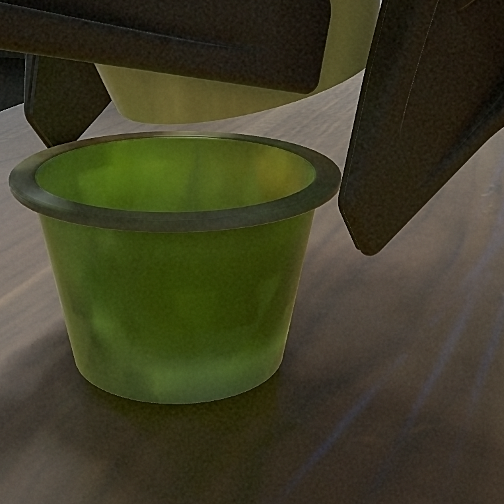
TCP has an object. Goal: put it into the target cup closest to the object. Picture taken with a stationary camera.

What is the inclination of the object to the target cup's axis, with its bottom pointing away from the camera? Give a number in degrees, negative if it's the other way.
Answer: 5

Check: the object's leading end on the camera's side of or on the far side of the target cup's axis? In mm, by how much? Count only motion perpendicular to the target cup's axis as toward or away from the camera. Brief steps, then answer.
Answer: Bottom at [244, 75], target cup at [176, 167]
Gap along the axis ≈ 16.3 mm
Pushed straight in, it lands at [243, 174]
Its miss has a component of 6.7 px towards the camera
Scale that way ≈ 1.6 px/mm
Offset = 6.7 / 1.6 = 4.2 mm
So: camera's side, 4.2 mm

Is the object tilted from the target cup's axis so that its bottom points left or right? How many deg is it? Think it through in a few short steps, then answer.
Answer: Bottom at [244, 75]
10 mm back along its center line: [231, 12]
If it were straight, that would be at [245, 10]
The difference has a component of 14.5 px left
At about 6.44 px/mm, that's 14.5 / 6.44 = 2.3 mm
Its rear end leans asin(2.3 / 10) = 13° that way, so its bottom points right
So: right, 13°
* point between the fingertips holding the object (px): [211, 33]
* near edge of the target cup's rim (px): [170, 210]
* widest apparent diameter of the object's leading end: 270 px
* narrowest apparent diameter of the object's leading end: 71 px
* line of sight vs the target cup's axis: 75°
